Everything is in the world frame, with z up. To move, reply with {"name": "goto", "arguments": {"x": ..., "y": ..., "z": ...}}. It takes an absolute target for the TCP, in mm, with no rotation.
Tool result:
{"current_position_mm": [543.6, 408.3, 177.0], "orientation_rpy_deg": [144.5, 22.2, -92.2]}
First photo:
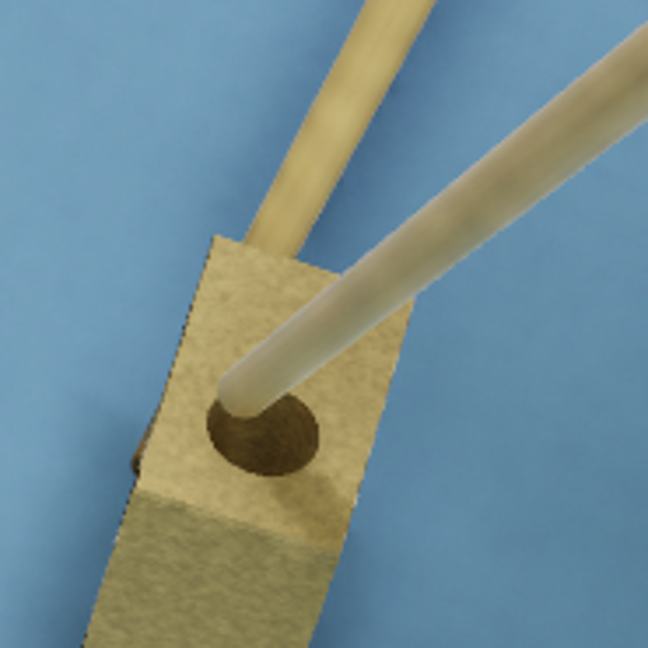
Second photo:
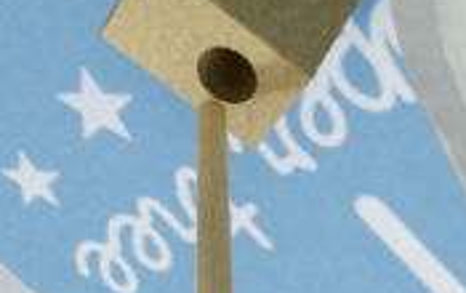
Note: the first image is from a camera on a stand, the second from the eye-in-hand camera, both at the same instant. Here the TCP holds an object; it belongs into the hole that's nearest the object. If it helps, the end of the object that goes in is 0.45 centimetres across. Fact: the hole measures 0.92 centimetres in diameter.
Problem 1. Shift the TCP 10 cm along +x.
{"name": "goto", "arguments": {"x": 643.6, "y": 408.3, "z": 177.0}}
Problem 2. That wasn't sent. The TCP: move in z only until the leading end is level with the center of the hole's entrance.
{"name": "goto", "arguments": {"x": 543.6, "y": 408.3, "z": 172.5}}
